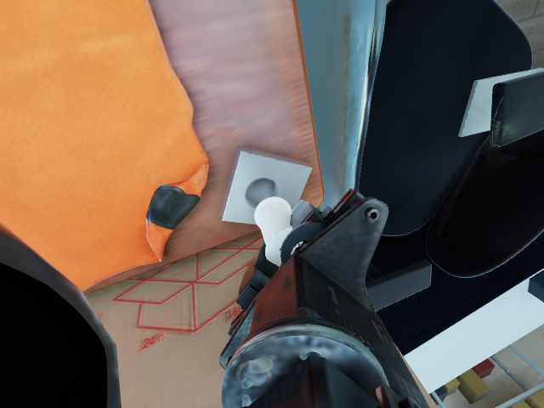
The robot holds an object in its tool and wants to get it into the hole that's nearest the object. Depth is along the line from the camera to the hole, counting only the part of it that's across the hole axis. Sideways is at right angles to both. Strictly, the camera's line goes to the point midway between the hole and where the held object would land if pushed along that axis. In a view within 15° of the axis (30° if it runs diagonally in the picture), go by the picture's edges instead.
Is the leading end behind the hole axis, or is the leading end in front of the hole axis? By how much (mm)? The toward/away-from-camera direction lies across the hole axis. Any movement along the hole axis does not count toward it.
behind, 3.6 mm

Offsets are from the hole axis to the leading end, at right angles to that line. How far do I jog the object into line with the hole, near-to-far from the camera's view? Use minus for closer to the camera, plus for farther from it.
-3.6 mm

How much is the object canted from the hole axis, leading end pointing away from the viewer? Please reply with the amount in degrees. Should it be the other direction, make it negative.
7

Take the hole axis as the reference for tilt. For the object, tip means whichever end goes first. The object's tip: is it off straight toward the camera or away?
Away, by 7°.

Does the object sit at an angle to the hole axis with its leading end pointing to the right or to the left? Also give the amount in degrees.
right, 1°
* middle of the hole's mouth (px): (262, 194)
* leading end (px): (272, 213)
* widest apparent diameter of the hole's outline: 35 px
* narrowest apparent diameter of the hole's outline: 30 px
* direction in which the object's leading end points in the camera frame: [-0.21, -0.40, 0.89]
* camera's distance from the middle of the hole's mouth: 20.7 cm
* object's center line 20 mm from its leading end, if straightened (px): (280, 228)
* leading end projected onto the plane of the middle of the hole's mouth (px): (263, 197)
